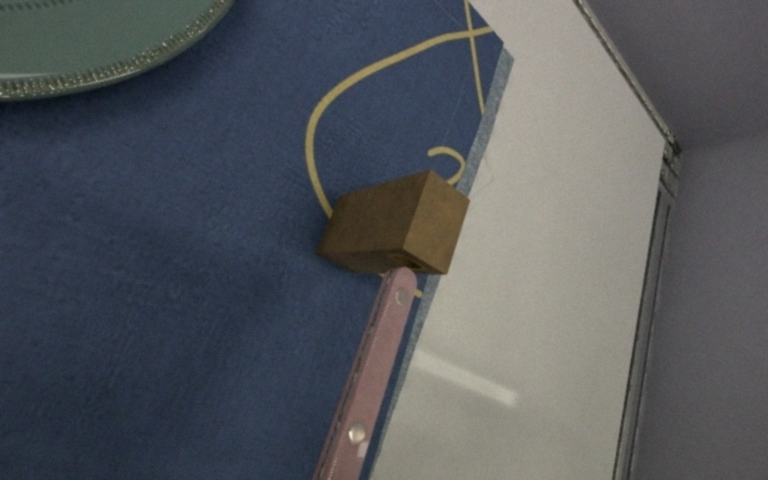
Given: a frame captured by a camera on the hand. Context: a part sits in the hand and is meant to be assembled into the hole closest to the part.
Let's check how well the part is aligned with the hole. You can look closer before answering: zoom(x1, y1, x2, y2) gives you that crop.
zoom(330, 240, 490, 400)
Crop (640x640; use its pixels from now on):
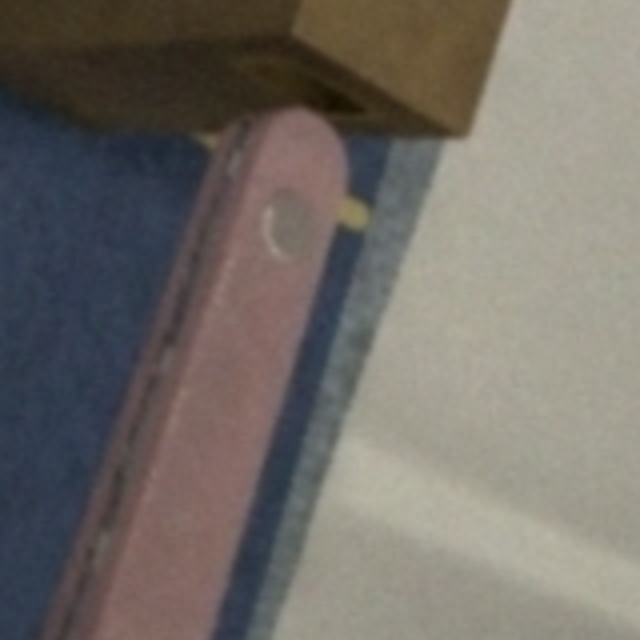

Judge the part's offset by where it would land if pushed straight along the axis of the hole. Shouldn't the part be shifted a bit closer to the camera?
No

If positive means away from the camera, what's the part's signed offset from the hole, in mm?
-4.8 mm

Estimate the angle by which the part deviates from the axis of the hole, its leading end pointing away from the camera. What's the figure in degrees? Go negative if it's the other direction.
11

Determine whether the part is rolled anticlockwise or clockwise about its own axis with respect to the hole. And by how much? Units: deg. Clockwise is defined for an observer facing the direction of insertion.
Clockwise, 2 deg

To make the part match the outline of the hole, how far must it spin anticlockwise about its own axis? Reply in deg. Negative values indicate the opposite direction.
2
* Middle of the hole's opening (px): (305, 88)
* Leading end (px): (296, 120)
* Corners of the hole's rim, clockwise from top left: (233, 63), (288, 61), (377, 114), (321, 114)
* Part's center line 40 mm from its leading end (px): (160, 534)
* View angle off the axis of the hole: 74 deg
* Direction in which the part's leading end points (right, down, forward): [0.31, -0.82, 0.48]
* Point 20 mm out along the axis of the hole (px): (238, 281)
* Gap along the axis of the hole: 4.6 mm
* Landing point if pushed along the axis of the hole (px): (311, 76)
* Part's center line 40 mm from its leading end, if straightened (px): (151, 540)
